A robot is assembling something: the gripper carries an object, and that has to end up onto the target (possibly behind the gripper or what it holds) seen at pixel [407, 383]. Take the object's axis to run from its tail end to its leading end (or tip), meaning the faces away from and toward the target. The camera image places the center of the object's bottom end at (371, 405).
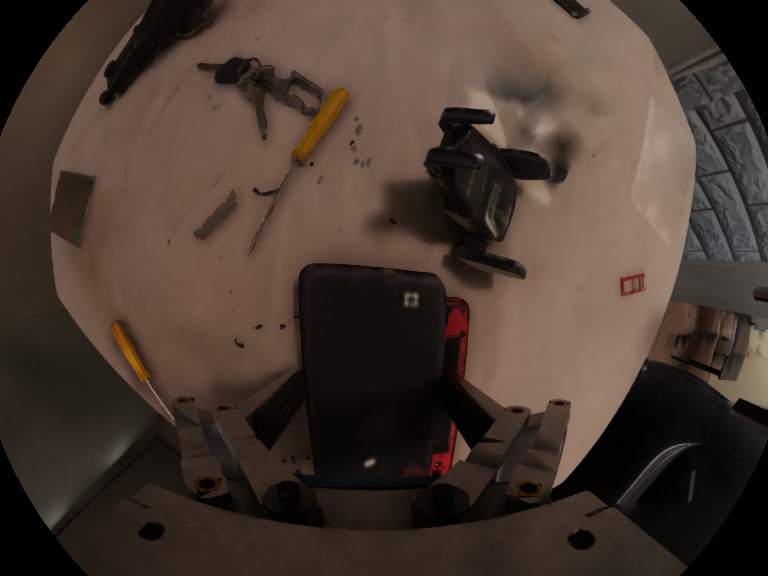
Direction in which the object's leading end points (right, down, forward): [-0.02, -0.10, 0.99]
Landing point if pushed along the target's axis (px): (371, 394)

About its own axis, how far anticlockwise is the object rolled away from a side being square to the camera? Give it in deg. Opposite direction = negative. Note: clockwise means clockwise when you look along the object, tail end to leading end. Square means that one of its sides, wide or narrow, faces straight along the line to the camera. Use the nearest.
1.4

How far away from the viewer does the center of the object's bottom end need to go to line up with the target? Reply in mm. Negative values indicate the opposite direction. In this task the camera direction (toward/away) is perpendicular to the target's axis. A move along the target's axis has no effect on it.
-5

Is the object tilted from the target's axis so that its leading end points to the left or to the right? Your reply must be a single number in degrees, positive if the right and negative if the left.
0.6
